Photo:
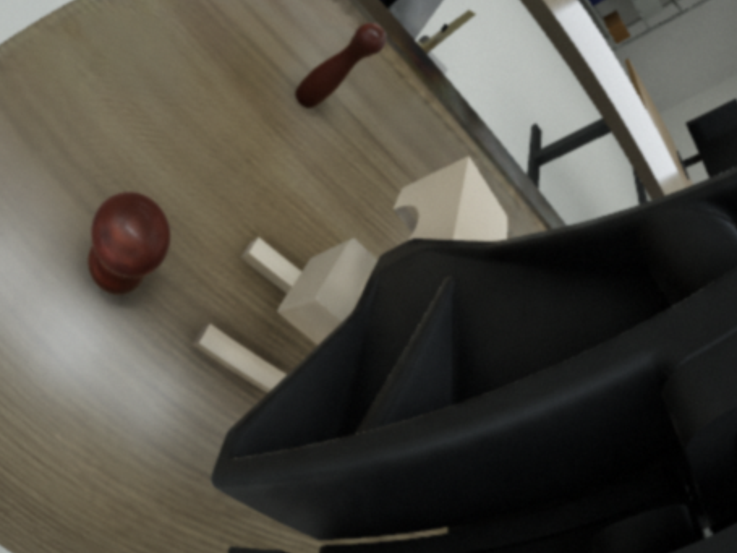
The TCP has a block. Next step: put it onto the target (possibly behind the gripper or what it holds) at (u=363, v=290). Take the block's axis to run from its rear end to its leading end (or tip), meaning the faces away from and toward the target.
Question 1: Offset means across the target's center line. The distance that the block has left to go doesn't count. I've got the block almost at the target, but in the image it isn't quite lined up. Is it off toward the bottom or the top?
top

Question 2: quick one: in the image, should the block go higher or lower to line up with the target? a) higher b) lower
b

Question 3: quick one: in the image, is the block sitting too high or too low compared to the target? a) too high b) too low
a

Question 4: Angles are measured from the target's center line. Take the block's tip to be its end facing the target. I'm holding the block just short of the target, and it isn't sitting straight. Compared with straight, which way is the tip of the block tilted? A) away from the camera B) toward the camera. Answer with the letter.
B

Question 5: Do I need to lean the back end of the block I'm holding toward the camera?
Yes.

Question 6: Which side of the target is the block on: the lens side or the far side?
the far side
